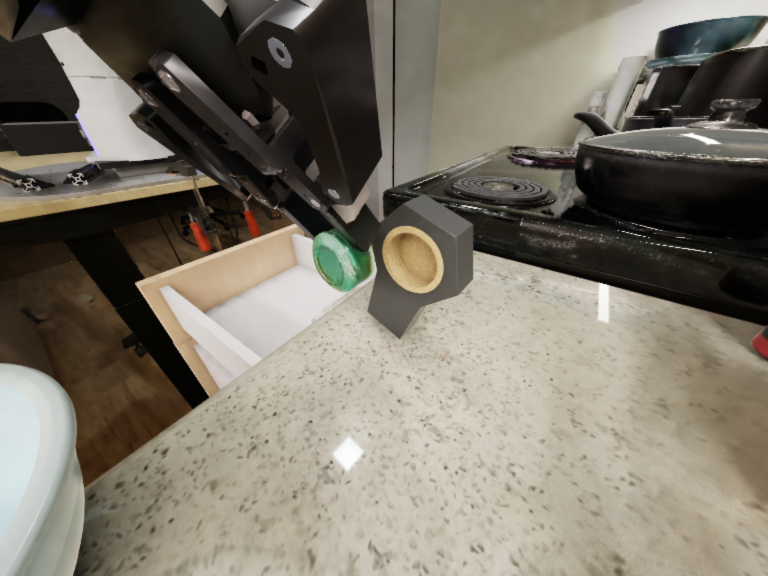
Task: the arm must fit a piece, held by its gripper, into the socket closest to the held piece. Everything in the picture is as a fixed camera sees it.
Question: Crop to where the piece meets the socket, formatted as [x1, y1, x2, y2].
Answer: [270, 150, 460, 340]
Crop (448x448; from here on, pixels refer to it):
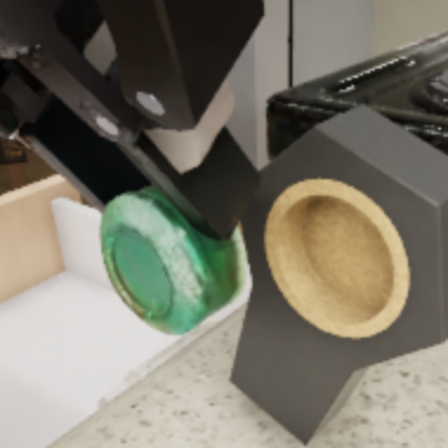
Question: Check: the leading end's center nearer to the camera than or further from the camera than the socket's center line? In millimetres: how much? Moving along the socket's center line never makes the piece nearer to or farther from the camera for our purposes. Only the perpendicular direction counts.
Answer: further, 16 mm
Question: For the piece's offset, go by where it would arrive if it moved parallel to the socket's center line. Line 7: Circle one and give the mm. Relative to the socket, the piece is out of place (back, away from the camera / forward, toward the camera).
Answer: Back, away from the camera, 16 mm
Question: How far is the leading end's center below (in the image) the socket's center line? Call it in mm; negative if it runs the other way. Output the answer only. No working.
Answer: -25
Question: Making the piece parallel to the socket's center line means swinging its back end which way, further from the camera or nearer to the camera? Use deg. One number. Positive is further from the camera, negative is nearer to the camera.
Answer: -1
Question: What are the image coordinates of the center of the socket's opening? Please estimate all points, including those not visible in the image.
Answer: x=331, y=262
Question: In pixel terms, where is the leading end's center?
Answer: x=197, y=243
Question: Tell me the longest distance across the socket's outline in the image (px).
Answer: 139 px
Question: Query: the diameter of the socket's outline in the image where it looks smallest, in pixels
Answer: 105 px
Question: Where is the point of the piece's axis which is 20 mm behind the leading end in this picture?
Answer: x=145, y=270
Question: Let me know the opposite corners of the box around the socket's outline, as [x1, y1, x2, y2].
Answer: [276, 195, 394, 324]
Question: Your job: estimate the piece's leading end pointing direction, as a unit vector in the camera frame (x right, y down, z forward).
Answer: [0.63, -0.45, 0.64]
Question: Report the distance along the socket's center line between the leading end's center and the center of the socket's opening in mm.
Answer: 27 mm
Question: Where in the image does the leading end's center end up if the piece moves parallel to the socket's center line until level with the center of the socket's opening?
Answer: x=255, y=212
